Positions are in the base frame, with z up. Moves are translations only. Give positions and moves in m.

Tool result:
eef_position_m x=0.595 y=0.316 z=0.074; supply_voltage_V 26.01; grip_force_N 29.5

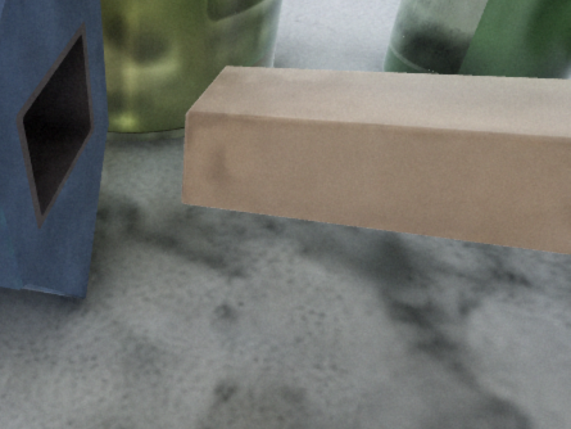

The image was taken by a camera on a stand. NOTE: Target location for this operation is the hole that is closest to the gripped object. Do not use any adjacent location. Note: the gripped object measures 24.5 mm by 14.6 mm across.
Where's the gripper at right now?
x=0.595 y=0.316 z=0.074
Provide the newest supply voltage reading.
26.01 V
